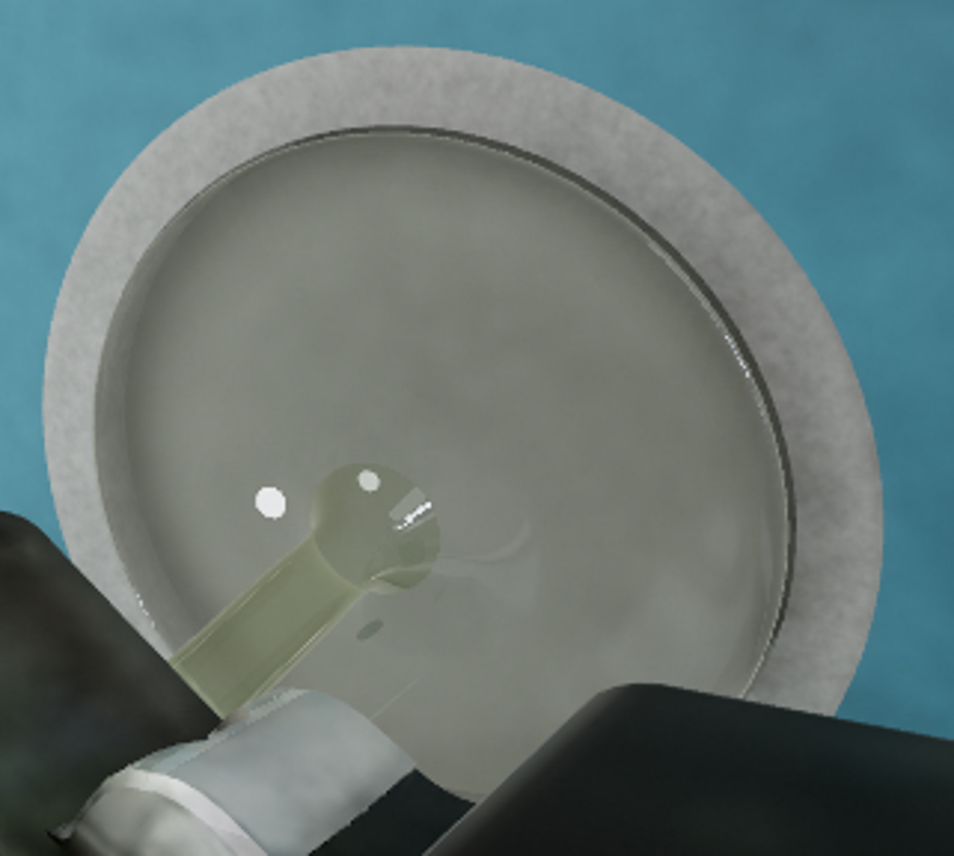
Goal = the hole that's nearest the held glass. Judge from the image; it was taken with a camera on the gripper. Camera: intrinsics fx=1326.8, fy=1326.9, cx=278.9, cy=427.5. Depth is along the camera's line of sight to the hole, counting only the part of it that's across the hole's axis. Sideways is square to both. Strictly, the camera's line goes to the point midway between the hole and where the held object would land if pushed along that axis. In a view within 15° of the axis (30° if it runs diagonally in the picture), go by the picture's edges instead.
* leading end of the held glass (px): [403, 501]
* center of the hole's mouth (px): [402, 502]
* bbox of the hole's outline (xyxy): [94, 126, 796, 827]
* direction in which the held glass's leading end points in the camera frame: [0.45, -0.30, 0.84]
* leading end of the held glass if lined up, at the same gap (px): [394, 509]
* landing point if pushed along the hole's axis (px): [411, 494]
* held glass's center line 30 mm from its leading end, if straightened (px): [285, 613]
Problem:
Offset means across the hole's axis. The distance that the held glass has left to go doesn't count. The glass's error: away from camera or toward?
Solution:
Toward the camera.
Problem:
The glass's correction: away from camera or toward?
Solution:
Away from the camera.
